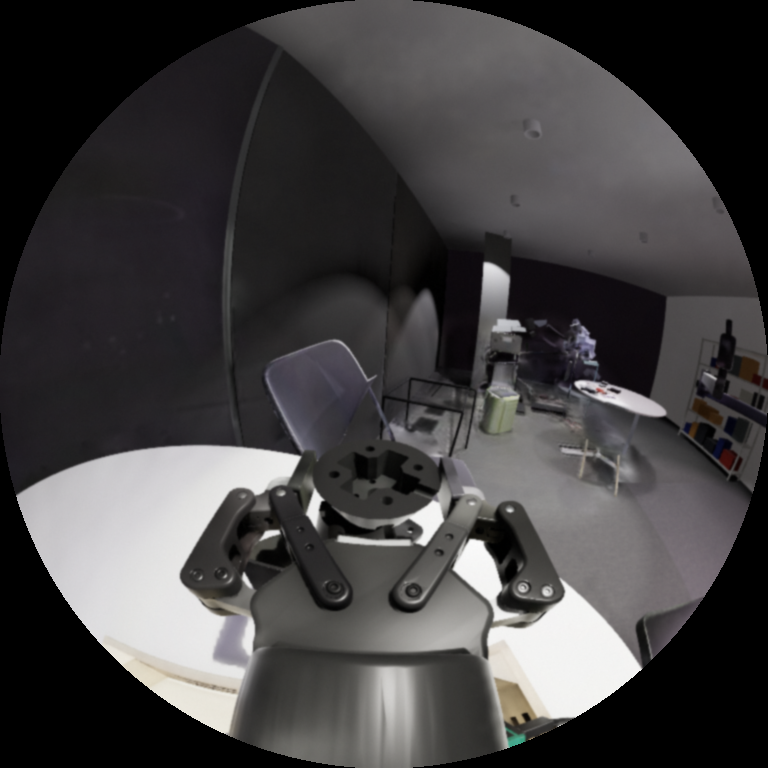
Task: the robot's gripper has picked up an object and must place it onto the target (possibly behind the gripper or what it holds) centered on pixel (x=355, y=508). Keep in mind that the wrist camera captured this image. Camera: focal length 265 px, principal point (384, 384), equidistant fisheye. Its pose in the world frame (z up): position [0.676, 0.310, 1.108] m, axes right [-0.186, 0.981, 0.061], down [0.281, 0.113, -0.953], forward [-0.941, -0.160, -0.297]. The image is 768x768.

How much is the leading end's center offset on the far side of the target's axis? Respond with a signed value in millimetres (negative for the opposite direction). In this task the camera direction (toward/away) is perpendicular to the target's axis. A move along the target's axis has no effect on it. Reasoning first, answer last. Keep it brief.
Leading end at (375, 501), target at (355, 508)
Gap along the axis ≈ 10.1 mm
Pushed straight on, it lands at (375, 512)
Its miss has a component of 3.8 px to the near side
Scale that way ≈ 1.04 px/mm
Offset = 3.8 / 1.04 = 3.7 mm
Answer: -3.7
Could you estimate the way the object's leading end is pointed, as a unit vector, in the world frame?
[-0.02, 0.00, -1.00]
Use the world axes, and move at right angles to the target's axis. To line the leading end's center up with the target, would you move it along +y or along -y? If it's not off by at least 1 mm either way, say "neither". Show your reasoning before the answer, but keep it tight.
Move right ≈ -13.2 mm, along [-0.22, 0.98, 0.00]
Move to the far side ≈ 3.6 mm, along [-0.98, -0.22, 0.00]
y: -13.2 × 0.98 + 3.6 × -0.22 = -13.7 mm
Answer: -y
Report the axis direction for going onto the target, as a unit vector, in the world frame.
[0.00, 0.00, -1.00]
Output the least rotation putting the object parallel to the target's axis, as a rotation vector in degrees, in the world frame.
[0, -1, 0]
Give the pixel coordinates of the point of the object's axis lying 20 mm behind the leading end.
(377, 477)
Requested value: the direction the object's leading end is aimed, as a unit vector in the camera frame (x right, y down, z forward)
[-0.05, 0.95, 0.32]
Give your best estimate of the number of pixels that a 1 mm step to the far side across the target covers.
1.0
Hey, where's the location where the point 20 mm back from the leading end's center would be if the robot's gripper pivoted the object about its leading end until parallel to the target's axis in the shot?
(377, 477)
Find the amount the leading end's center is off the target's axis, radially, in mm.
13.7 mm
